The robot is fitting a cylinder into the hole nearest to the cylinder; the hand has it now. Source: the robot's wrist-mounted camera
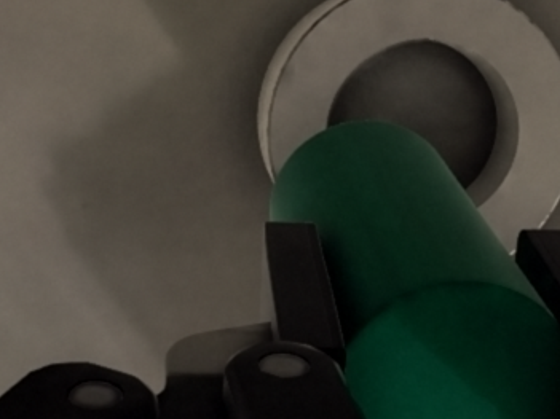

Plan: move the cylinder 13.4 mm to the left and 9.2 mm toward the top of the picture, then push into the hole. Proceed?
Not yet. That move goes the wrong way. Swing the cylinder's back end 13° toward the top of the picture, pivoting on its leading end. Move the cylinder 13.4 mm to the right and 9.2 mm toward the top of the picture. Then guide it straight in.
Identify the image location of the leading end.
(360, 204)
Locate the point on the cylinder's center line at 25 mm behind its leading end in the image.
(389, 270)
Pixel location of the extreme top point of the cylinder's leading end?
(365, 117)
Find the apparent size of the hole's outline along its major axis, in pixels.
195
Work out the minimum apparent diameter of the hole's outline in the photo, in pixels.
185
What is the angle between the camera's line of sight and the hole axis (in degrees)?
12
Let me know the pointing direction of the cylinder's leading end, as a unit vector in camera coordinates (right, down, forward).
[-0.03, -0.35, 0.94]
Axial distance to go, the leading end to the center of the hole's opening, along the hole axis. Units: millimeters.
Hard to tell when looking along the axis: roughly 17 to 41 mm. A side view would settle it.
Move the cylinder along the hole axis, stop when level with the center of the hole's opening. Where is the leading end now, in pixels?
(344, 186)
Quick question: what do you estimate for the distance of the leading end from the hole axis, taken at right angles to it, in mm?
16.2
